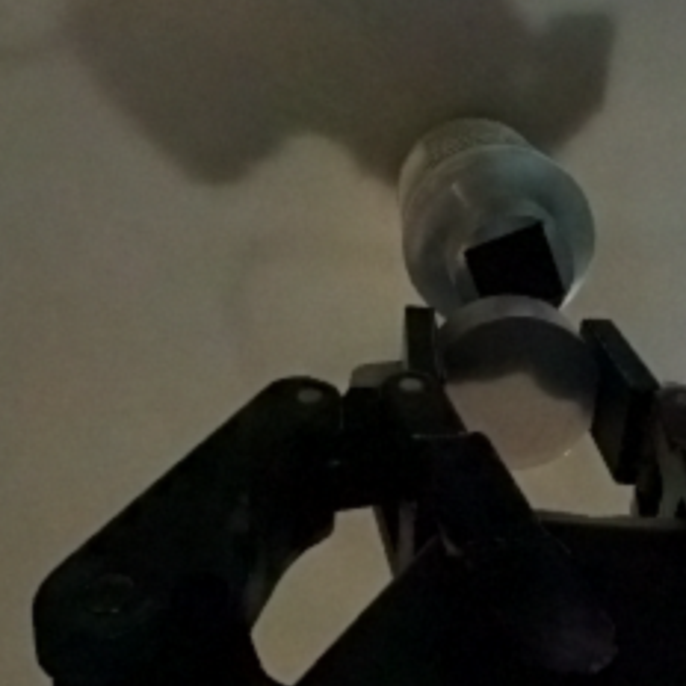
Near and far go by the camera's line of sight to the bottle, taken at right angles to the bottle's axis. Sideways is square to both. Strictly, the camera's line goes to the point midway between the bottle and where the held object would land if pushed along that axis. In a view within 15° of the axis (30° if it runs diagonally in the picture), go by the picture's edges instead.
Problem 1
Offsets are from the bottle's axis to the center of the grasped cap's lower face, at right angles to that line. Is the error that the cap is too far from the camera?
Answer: Yes

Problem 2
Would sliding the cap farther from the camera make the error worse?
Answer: Yes

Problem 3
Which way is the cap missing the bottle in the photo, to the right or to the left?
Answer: It's missing it to the left.
